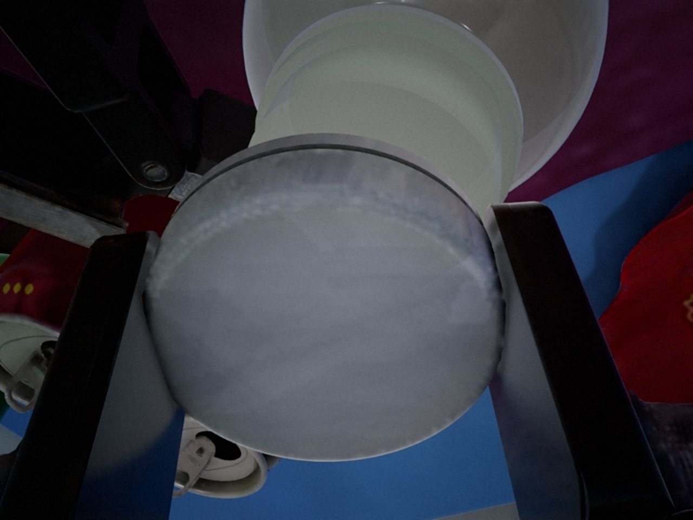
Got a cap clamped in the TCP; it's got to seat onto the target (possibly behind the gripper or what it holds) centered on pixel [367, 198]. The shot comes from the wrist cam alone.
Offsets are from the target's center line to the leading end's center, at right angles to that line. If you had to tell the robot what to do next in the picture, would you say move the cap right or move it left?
I'd say move it right.
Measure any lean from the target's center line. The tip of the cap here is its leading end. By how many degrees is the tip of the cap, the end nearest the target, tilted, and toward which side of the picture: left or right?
10° to the left
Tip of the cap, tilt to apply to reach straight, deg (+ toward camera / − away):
9°
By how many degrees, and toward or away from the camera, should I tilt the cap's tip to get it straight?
9 degrees, toward the camera.
